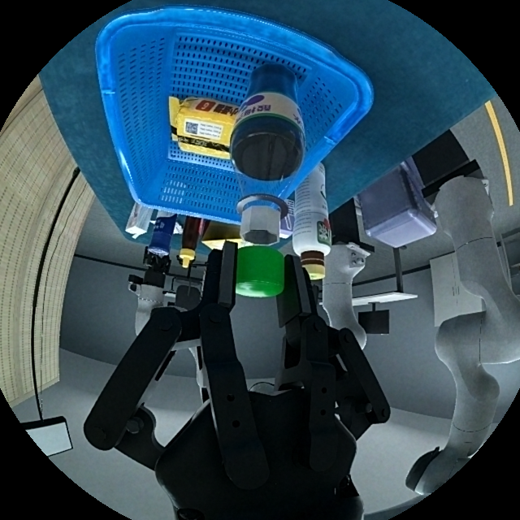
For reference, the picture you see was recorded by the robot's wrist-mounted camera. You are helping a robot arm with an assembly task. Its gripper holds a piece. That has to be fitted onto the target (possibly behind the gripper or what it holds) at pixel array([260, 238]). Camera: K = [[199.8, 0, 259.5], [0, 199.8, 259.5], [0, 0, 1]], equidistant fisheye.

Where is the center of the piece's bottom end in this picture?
(257, 258)

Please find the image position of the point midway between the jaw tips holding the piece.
(258, 266)

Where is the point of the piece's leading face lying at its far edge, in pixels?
(256, 269)

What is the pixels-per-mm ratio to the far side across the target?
0.6

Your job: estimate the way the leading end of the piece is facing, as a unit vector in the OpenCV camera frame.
[0.05, -0.90, 0.43]

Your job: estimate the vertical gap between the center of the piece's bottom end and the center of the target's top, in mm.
13.6 mm

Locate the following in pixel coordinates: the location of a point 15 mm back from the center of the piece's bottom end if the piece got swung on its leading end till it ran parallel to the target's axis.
(255, 284)

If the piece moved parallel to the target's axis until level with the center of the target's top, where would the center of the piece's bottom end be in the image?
(259, 237)

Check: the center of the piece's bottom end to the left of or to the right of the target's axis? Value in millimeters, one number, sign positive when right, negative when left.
-0.4

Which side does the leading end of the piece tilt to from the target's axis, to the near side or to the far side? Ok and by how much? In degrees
Far side, 9°

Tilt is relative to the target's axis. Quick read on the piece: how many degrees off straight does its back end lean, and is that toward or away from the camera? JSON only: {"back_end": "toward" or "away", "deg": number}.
{"back_end": "toward", "deg": 9}
